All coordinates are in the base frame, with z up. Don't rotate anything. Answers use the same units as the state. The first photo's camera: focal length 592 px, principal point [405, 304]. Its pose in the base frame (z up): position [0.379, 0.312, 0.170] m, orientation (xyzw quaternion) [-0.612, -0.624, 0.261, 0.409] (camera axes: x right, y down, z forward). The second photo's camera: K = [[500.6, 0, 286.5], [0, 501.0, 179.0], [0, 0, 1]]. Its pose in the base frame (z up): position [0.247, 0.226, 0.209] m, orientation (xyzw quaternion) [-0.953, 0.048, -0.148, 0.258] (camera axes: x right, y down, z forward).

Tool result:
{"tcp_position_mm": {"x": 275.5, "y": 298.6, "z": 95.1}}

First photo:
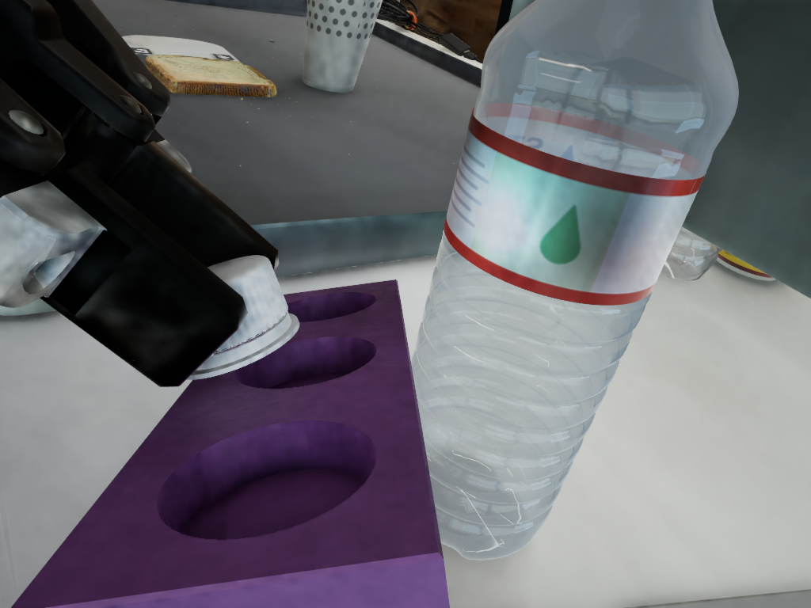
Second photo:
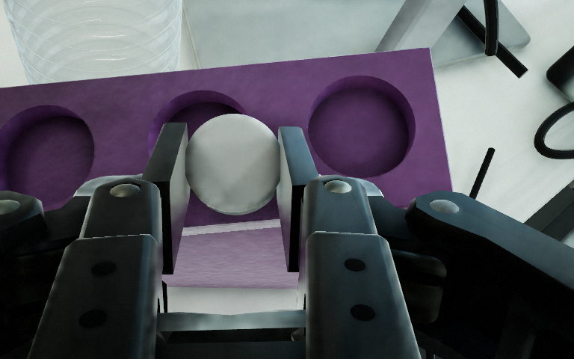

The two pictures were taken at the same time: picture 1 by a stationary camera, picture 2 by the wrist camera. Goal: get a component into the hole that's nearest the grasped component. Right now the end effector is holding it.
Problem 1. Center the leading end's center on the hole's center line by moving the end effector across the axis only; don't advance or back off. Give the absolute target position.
{"x": 264.9, "y": 310.9, "z": 95.0}
